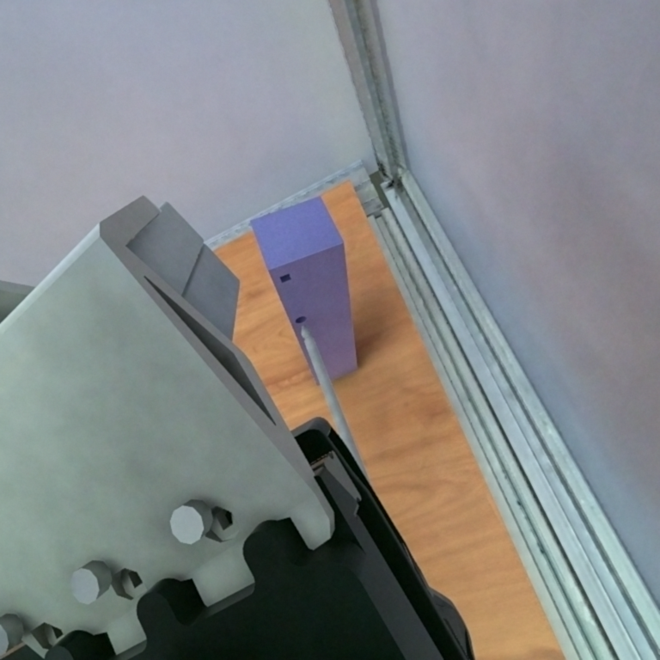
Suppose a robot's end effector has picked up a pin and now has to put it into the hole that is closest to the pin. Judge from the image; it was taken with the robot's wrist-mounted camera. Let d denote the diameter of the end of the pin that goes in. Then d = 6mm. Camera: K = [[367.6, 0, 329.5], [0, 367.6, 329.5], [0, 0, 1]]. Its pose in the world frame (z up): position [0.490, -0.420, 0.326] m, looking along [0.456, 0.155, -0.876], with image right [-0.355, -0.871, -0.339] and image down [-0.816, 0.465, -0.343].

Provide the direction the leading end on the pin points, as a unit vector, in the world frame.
[0.99, 0.03, -0.16]
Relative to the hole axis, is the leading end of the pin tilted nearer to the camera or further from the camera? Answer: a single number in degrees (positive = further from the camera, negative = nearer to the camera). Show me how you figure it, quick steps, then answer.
Leading end at [303, 326]
50 mm back along its center line: [329, 393]
If it were straight, that would be at [331, 398]
The difference has a component of 4.4 px nearer to the camera
At about 0.55 px/mm, that's 4.4 / 0.55 = 8.0 mm
Its rear end leans asin(8.0 / 50) = 9° that way, so its leading end points further from the camera
Final answer: 9
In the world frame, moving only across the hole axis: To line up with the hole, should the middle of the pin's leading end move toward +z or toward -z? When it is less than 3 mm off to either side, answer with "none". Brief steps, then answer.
Move to the right ≈ -0.2 mm, along [-0.01, -0.97, -0.25]
Move further from the camera ≈ -0.1 mm, along [0.00, 0.25, -0.97]
z: -0.2 × -0.25 + -0.1 × -0.97 = 0.1 mm
Final answer: none
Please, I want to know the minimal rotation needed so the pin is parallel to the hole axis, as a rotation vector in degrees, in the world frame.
[0, -9, -2]
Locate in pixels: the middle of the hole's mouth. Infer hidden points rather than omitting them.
[300, 319]
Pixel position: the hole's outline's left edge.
[295, 322]
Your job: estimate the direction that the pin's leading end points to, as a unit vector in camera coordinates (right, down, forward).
[-0.32, -0.74, 0.59]
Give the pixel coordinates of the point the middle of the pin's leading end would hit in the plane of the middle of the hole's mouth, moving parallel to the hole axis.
[301, 319]
